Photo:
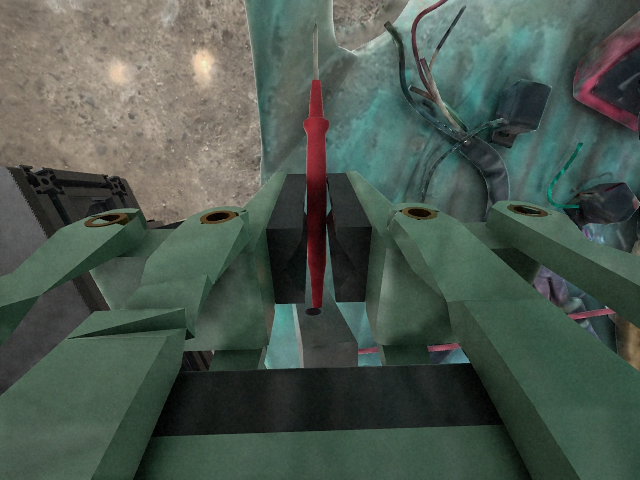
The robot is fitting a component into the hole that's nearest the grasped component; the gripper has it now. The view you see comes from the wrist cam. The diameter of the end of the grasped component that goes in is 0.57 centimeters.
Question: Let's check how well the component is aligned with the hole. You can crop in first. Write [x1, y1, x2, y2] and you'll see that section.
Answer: [270, 240, 380, 350]
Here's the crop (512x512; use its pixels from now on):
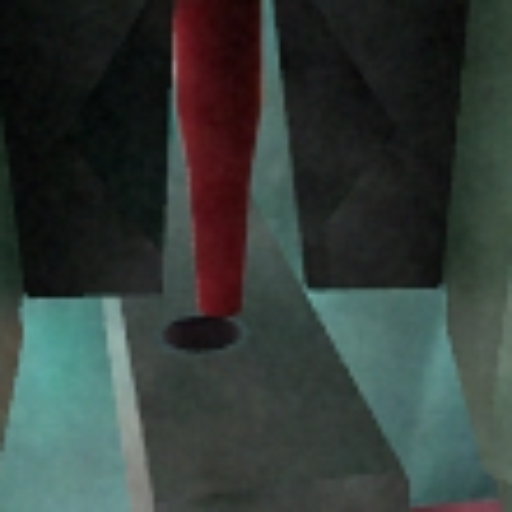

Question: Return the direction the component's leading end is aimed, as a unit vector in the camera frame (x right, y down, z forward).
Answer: [0.01, 1.00, 0.04]

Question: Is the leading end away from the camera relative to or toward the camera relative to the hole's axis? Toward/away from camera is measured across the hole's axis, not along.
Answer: Toward

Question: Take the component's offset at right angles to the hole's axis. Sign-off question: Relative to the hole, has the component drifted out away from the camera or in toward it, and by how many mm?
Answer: In toward the camera, 5.4 mm

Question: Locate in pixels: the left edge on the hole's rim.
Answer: (161, 335)

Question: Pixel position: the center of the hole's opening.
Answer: (201, 333)

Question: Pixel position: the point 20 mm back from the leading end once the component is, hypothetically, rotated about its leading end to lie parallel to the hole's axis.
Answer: (212, 85)

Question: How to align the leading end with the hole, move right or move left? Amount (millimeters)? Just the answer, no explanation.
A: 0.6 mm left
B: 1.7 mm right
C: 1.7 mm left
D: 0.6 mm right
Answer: C

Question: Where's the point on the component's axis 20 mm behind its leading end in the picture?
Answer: (218, 80)

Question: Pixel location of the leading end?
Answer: (220, 309)

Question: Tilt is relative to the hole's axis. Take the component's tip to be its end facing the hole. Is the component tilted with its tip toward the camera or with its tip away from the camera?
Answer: It's tilted 7° with its tip toward the camera.

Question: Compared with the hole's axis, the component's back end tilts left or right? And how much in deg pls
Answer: Right, 2°

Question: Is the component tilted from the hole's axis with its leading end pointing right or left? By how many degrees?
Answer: Left, 2°

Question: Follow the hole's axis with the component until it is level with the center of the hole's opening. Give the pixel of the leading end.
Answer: (221, 360)

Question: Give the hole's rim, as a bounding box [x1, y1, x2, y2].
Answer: [161, 315, 241, 352]
